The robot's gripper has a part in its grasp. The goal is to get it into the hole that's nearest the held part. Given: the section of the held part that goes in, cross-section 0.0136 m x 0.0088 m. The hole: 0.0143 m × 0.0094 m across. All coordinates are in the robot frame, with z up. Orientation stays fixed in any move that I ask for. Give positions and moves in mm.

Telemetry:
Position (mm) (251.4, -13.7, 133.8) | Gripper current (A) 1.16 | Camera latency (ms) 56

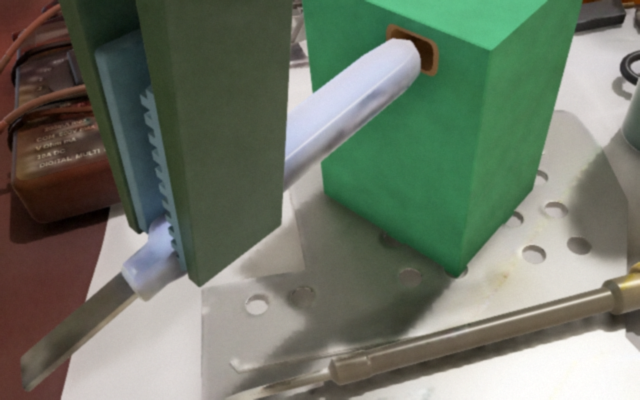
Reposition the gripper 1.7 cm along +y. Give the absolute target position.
(251.4, 3.3, 133.8)
